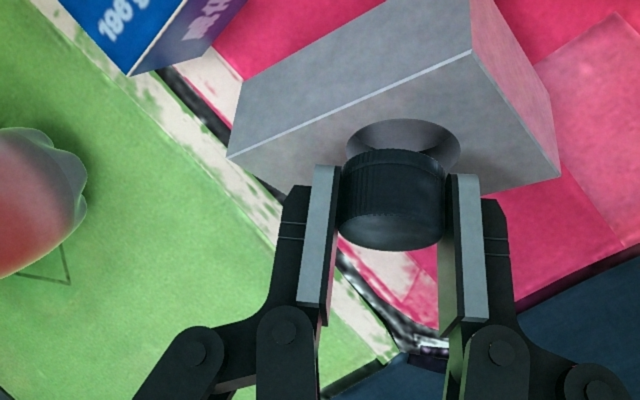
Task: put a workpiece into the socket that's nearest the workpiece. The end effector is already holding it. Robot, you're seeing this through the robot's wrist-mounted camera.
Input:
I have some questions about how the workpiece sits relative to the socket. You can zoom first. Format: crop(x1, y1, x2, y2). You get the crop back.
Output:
crop(310, 50, 580, 320)
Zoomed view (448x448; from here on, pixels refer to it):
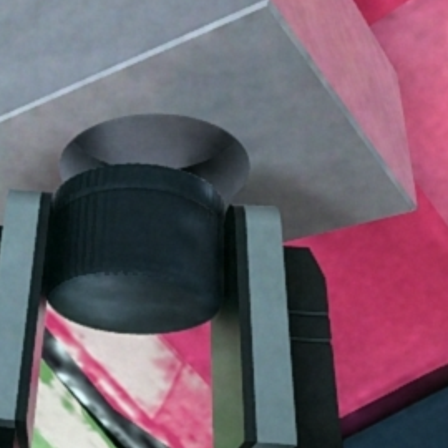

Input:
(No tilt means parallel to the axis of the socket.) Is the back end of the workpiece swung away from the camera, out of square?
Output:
Yes

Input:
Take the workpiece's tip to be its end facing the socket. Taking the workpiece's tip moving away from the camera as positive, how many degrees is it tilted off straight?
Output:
-3.0°

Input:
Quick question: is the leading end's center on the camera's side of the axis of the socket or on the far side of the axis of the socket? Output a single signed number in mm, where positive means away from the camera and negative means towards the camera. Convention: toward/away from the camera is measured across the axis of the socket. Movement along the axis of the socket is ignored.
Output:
-2

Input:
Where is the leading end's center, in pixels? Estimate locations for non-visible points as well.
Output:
[137, 205]

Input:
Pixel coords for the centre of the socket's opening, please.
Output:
[152, 171]

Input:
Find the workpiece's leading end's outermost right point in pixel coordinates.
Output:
[225, 207]

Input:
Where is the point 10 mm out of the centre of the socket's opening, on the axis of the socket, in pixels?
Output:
[151, 222]

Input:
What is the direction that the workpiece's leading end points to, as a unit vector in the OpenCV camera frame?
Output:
[0.10, -0.90, 0.42]

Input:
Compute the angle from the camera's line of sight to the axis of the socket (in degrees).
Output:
56.4°

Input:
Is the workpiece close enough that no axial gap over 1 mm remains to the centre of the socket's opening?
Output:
no

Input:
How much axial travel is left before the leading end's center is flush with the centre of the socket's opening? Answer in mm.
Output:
8 mm

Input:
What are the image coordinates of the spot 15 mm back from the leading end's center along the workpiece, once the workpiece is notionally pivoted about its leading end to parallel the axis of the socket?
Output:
[134, 287]

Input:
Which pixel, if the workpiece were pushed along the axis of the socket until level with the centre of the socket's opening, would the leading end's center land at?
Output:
[138, 164]

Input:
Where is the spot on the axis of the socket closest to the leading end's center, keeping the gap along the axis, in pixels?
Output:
[151, 212]
